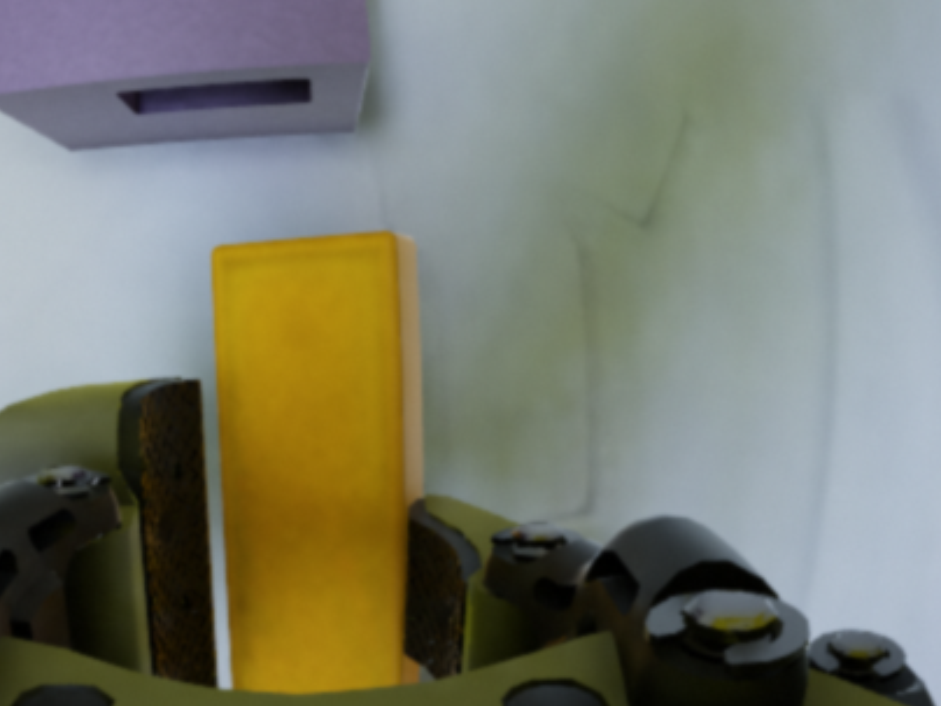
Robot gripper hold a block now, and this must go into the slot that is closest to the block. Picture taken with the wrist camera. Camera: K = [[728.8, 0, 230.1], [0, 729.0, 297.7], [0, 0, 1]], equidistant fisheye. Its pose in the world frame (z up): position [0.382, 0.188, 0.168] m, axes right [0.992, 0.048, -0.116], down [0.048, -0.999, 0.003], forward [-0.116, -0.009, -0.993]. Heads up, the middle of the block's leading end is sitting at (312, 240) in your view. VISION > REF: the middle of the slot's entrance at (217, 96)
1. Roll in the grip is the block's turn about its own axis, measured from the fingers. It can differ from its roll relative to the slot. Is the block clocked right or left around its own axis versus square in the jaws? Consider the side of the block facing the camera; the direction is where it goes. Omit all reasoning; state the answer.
left
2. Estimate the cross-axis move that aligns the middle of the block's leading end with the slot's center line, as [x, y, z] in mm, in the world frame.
[-14.7, -1.3, -9.1]
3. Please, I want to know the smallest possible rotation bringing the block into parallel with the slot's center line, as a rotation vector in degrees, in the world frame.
[0, 0, 0]
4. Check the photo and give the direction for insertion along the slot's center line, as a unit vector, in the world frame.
[-0.09, 1.00, 0.00]
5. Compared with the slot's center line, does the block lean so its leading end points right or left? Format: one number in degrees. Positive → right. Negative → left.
0
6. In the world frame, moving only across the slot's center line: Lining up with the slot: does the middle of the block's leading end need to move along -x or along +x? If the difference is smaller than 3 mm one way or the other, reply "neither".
-x
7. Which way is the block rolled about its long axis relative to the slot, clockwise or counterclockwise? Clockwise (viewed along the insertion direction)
counterclockwise
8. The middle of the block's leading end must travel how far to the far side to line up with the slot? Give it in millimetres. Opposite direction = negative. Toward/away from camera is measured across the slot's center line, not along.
10.0
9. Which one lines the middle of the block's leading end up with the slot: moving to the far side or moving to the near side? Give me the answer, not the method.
far side
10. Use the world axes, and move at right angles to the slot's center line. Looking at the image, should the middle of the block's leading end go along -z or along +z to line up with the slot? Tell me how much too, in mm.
9.1 mm -z
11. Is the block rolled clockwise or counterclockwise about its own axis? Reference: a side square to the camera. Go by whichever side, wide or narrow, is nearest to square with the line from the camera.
counterclockwise
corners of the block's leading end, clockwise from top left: (207, 245), (394, 229), (417, 235), (246, 249)
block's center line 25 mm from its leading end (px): (319, 406)
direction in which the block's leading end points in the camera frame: [-0.04, -1.00, 0.01]
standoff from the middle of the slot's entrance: 25.7 mm
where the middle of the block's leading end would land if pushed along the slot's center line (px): (303, 75)
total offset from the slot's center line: 17.3 mm
